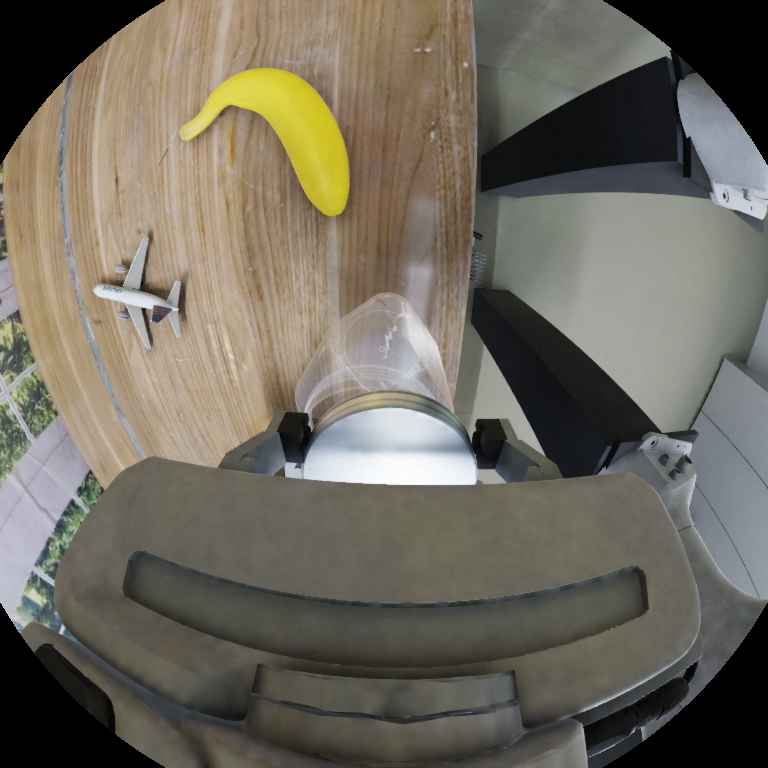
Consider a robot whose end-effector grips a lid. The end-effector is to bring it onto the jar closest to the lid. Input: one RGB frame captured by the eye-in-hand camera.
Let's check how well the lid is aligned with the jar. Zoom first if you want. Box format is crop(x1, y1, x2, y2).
crop(250, 320, 610, 680)
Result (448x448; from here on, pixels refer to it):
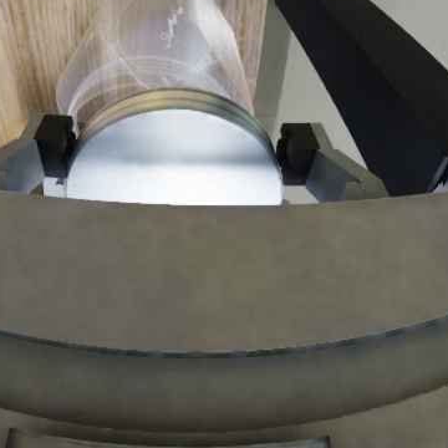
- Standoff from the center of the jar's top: 13 mm
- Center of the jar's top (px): (148, 158)
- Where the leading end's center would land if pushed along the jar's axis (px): (174, 160)
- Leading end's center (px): (173, 182)
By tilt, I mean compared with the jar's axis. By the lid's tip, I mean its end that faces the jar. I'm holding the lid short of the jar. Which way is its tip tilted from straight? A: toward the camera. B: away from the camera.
B
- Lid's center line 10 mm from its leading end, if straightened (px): (172, 201)
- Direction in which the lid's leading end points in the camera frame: [0.02, -0.36, 0.93]
